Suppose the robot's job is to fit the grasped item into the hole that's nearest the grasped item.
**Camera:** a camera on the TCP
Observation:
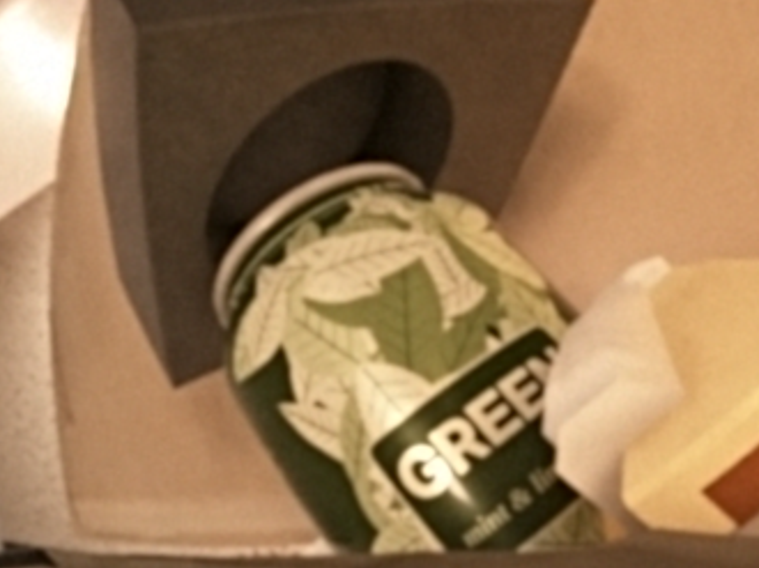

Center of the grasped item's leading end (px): (324, 257)
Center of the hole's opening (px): (341, 191)
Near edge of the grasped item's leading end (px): (270, 203)
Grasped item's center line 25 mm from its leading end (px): (386, 343)
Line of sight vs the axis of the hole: 55 degrees
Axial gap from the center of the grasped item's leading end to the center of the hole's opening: 9.5 mm
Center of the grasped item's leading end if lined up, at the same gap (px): (364, 217)
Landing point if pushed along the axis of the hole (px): (302, 230)
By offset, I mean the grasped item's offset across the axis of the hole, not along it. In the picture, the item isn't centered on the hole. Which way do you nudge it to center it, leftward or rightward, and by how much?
Rightward, 12.9 mm
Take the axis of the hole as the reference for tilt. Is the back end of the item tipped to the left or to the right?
left
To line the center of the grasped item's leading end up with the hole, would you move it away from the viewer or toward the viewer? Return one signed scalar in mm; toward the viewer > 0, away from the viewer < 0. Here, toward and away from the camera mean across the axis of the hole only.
1.9
